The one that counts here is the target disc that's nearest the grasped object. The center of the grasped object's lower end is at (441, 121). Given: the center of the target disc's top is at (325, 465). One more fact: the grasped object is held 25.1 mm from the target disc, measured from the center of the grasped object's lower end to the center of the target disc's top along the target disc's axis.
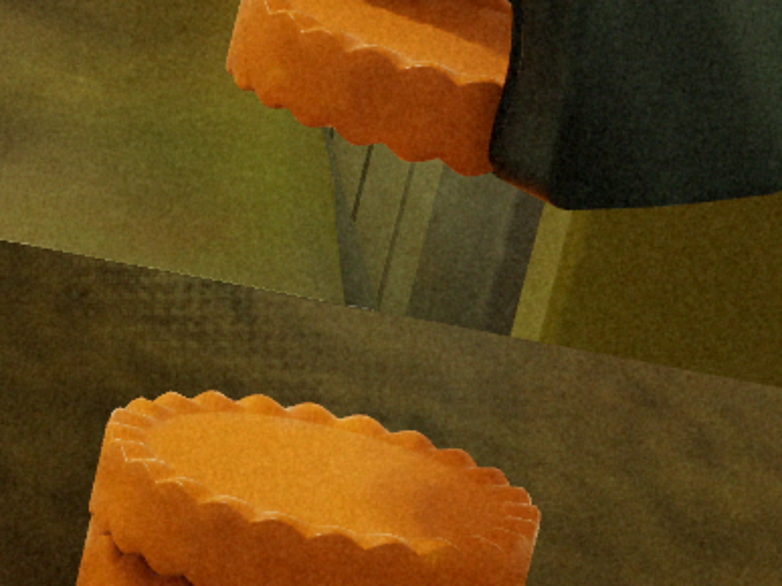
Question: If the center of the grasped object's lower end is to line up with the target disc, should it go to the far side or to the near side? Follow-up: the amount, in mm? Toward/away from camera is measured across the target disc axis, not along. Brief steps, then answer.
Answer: Lower end at (441, 121), target disc at (325, 465)
Gap along the axis ≈ 25.1 mm
Pushed straight on, it lands at (363, 451)
Its miss has a component of 22.1 px to the far side
Scale that way ≈ 3.78 px/mm
Offset = 22.1 / 3.78 = 5.8 mm
Answer: near side, 5.8 mm

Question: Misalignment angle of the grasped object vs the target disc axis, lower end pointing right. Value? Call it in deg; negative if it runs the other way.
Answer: -1
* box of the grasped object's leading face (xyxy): [224, 51, 655, 194]
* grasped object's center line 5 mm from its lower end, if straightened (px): (456, 54)
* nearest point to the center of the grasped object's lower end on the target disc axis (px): (403, 130)
